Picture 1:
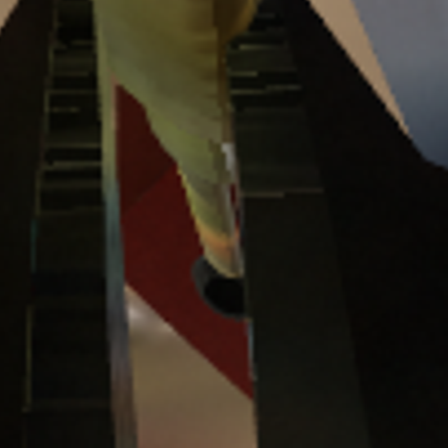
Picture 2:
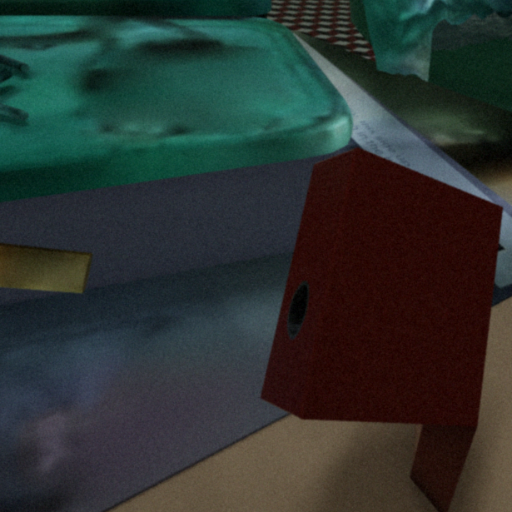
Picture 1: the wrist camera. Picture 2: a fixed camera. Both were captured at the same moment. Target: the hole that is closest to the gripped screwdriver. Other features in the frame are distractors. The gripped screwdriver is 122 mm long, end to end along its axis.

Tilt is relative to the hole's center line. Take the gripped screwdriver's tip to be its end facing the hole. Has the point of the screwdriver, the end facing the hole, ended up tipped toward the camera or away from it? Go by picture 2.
Toward the camera

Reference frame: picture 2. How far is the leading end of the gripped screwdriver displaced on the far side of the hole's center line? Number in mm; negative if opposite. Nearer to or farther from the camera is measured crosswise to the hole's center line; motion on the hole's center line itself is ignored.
0.5

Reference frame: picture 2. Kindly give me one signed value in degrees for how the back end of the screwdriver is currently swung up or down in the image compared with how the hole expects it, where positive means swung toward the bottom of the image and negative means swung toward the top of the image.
+5°
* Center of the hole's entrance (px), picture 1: [226, 285]
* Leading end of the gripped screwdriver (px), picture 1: [223, 257]
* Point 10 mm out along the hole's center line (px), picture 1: [225, 279]
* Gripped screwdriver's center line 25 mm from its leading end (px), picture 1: [214, 208]
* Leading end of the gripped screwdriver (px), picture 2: [89, 273]
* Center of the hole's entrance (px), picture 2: [297, 309]
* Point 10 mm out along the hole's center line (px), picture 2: [250, 301]
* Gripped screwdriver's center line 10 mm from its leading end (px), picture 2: [11, 265]
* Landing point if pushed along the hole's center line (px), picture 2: [296, 309]
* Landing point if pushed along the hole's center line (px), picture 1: [228, 282]
